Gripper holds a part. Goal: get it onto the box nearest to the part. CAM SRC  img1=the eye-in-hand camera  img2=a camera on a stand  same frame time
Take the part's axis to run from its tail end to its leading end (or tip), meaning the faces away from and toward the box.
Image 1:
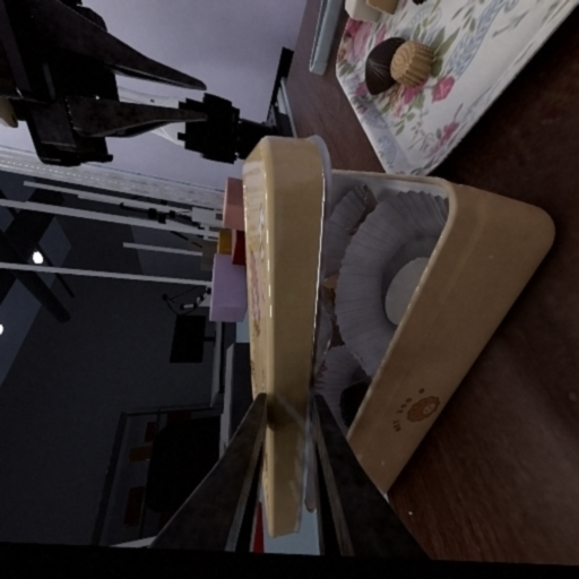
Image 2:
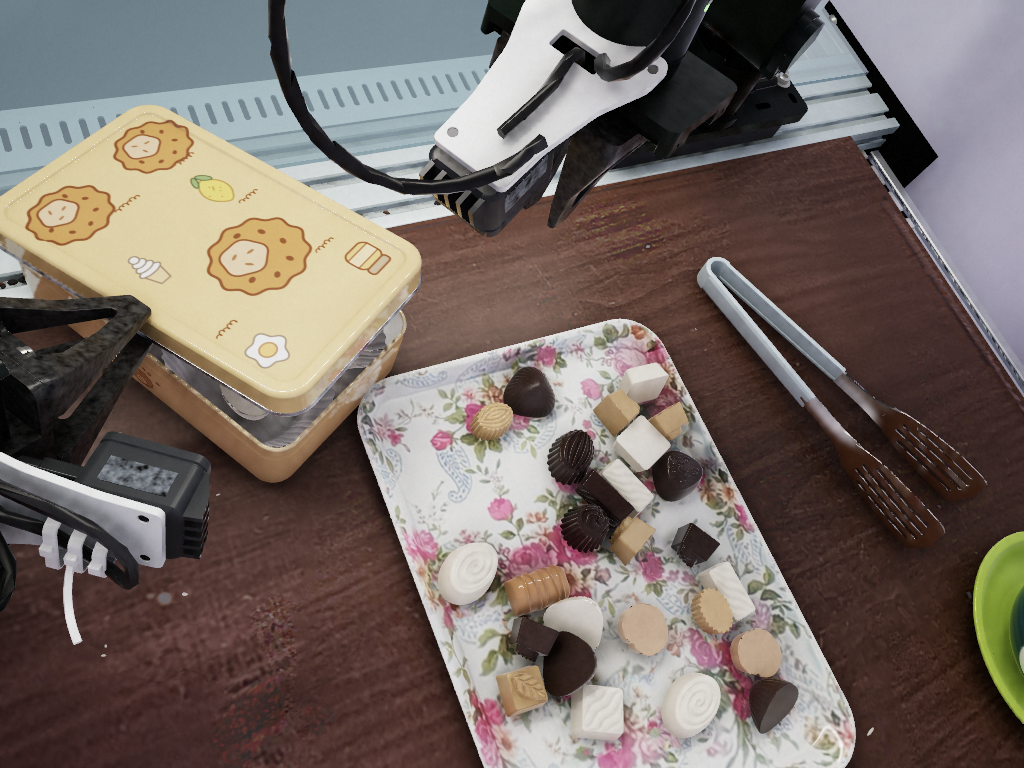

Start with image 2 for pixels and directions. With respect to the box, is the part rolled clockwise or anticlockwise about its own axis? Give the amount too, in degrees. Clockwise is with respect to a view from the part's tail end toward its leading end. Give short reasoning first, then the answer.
Across its leading end, its midline runs from (130, 330) to (288, 193)
Matched to the box, that would run from (124, 326) to (293, 196)
So it's rolled about 3° anticlockwise
Final answer: 3 degrees anticlockwise
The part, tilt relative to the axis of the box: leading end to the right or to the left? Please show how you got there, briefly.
Leading end at (215, 256)
10 mm back along its center line: (212, 243)
If it were straight, that would be at (214, 245)
The difference has a component of 2.1 px to the left
At about 2.06 px/mm, that's 2.1 / 2.06 = 1.0 mm
Its tail end leans asin(1.0 / 10) = 6° that way, so its leading end points to the right
Final answer: right
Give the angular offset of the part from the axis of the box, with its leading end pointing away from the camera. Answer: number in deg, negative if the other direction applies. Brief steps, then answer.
Leading end at (215, 256)
10 mm back along its center line: (212, 243)
If it were straight, that would be at (214, 245)
The difference has a component of 2.4 px further from the camera
At about 1.63 px/mm, that's 2.4 / 1.63 = 1.5 mm
Its tail end leans asin(1.5 / 10) = 9° that way, so its leading end points nearer to the camera
Final answer: -9
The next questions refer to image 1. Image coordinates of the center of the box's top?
(315, 333)
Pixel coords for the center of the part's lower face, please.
(282, 334)
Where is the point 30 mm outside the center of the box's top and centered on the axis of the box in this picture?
(269, 332)
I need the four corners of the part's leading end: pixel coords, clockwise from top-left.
(267, 161), (339, 123), (301, 546), (269, 384)
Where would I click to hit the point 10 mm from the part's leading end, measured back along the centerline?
(266, 336)
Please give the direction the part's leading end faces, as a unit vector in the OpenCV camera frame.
[0.98, -0.06, 0.21]
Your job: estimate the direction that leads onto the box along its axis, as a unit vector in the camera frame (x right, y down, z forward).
[0.95, 0.08, 0.32]
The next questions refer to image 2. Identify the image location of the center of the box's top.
(217, 280)
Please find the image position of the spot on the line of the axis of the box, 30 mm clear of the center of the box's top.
(216, 249)
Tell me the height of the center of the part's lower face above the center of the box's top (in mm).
21.5
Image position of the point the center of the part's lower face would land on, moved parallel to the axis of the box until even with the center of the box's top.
(215, 278)
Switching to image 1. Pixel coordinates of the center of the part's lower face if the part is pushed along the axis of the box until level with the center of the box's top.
(315, 335)
